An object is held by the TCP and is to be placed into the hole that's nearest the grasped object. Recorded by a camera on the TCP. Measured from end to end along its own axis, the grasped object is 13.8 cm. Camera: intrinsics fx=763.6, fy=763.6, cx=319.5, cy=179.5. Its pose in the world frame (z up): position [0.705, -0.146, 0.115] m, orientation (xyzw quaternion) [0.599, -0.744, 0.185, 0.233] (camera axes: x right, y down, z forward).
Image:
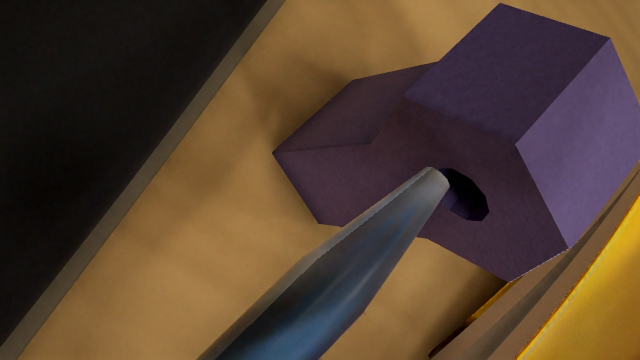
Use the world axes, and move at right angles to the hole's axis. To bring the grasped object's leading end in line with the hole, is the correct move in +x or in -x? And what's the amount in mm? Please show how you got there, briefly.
Move right ≈ 3.6 mm, along [-0.77, -0.37, 0.52]
Move away from the camera ≈ 5.8 mm, along [-0.47, -0.23, -0.85]
x: 3.6 × -0.77 + 5.8 × -0.47 = -5.5 mm
So: -x, 5.5 mm
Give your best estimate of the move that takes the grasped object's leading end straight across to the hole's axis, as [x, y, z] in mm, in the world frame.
[-5.5, -2.7, -3.1]
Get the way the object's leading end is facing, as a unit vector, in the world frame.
[0.49, -0.86, 0.12]
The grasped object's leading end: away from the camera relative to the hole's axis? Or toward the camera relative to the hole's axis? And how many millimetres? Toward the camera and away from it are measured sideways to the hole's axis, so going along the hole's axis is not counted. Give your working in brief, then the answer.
Leading end at (437, 177), hole at (459, 195)
Gap along the axis ≈ 4.0 mm
Pushed straight in, it lands at (455, 158)
Its miss has a component of 24.8 px toward the camera
Scale that way ≈ 4.25 px/mm
Offset = 24.8 / 4.25 = 5.8 mm
So: Toward, 5.8 mm
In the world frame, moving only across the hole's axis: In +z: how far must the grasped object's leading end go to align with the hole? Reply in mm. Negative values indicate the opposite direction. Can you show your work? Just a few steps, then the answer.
Move right ≈ 3.6 mm, along [-0.77, -0.37, 0.52]
Move away from the camera ≈ 5.8 mm, along [-0.47, -0.23, -0.85]
z: 3.6 × 0.52 + 5.8 × -0.85 = -3.1 mm
So: -3.1
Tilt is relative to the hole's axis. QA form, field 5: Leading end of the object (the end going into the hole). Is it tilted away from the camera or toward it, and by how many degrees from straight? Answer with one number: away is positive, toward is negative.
-8°
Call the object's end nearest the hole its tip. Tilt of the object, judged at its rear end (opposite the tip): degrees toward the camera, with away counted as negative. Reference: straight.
-8°
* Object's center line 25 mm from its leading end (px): (301, 322)
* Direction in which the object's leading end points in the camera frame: [0.67, -0.67, 0.32]
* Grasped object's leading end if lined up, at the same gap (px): (442, 214)
